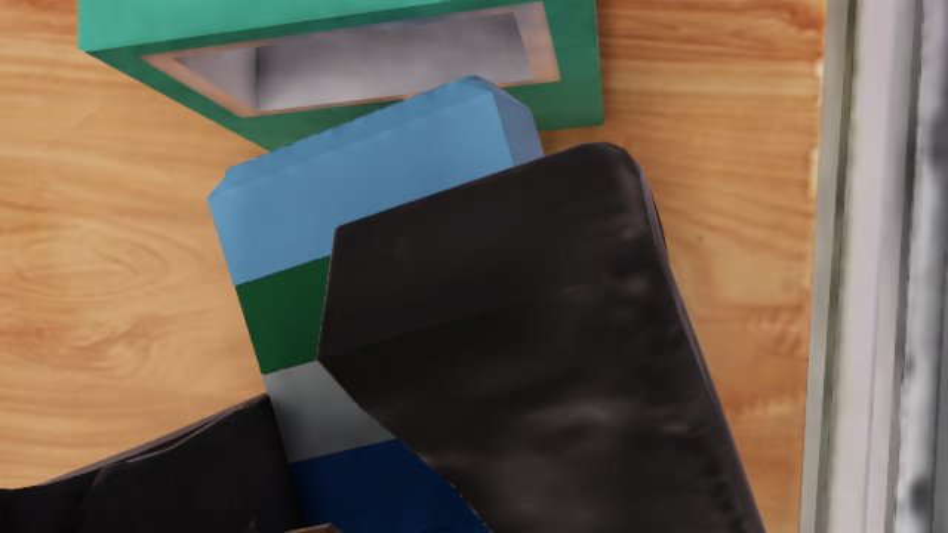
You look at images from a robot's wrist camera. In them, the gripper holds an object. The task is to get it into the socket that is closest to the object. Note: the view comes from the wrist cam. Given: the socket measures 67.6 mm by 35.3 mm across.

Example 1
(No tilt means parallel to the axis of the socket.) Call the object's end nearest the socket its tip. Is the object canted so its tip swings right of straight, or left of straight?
Left
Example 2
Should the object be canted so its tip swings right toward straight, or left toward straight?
Right
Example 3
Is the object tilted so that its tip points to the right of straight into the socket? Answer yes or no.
no
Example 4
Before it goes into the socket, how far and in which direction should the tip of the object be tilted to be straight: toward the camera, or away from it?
4.7° away from the camera
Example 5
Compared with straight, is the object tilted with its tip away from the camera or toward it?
It's tilted with its tip toward the camera.
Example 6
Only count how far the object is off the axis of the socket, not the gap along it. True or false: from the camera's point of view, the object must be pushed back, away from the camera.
False
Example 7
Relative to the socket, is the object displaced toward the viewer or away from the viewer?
Away from the viewer
